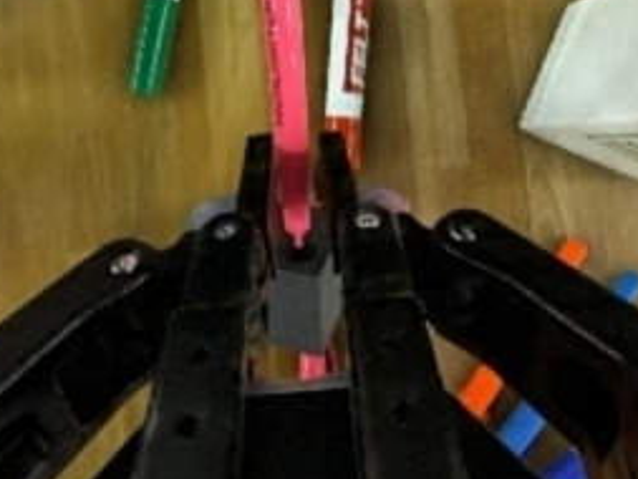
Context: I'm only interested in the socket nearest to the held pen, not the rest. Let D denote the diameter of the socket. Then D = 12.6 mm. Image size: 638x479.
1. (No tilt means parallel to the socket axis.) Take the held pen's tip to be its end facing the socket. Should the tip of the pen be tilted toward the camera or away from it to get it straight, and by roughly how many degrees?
Toward the camera, 9°
